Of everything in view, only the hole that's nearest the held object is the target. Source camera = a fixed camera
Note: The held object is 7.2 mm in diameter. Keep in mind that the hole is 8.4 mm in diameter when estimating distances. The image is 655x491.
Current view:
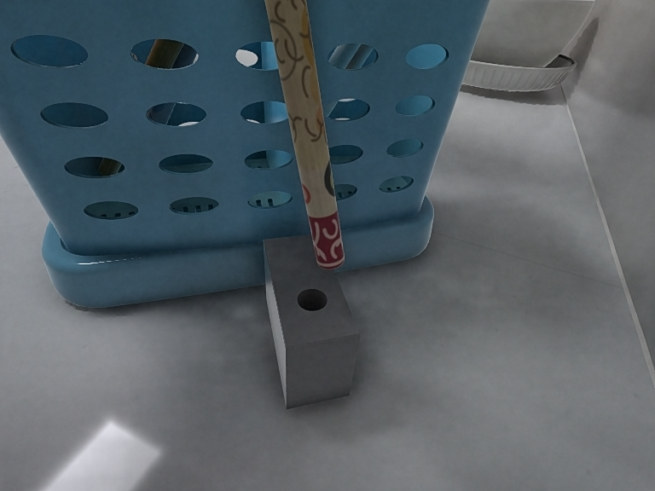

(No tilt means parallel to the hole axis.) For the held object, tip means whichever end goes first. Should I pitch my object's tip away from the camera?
Yes.
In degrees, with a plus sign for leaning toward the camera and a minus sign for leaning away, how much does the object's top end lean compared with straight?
-5°
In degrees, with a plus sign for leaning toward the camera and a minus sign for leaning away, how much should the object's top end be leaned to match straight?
+5°
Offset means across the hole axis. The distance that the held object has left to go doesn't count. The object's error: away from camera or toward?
Away from the camera.
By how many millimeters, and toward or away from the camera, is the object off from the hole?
1.1 mm away from the camera.
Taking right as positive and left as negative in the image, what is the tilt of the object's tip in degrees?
12°
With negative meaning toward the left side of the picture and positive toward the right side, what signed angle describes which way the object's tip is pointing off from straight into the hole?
+12°
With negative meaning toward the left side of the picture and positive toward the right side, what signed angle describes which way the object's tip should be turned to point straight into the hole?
-12°
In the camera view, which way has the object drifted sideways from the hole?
To the right
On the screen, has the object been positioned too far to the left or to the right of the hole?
It has been positioned too far to the right.
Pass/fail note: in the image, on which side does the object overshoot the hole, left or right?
Right
